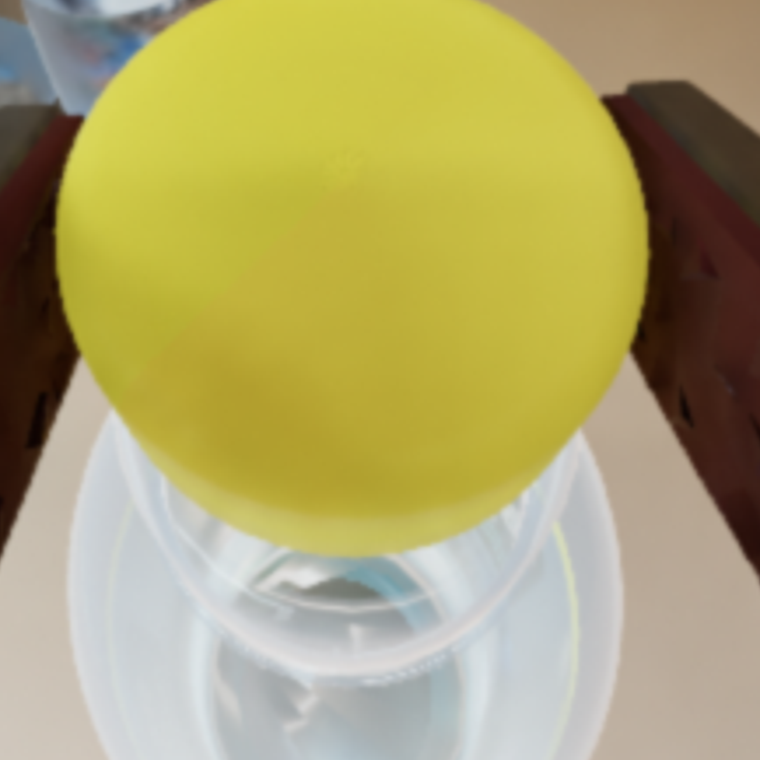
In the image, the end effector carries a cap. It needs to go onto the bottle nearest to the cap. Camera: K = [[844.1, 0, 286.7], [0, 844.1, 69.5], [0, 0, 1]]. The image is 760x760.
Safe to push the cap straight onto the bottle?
Not yet. Tilt the cap's top 5 deg to the far side, pivoting on its bottom. Move the cap 6.3 mm to the near side. Then push it straight on.

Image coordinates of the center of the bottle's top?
[343, 367]

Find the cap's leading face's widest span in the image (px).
501 px

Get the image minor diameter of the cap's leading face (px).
478 px

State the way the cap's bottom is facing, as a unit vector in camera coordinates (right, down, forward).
[0.04, 0.59, 0.81]

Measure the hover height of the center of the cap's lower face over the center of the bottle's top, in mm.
3.0 mm

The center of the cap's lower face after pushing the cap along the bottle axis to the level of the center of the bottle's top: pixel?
[343, 293]
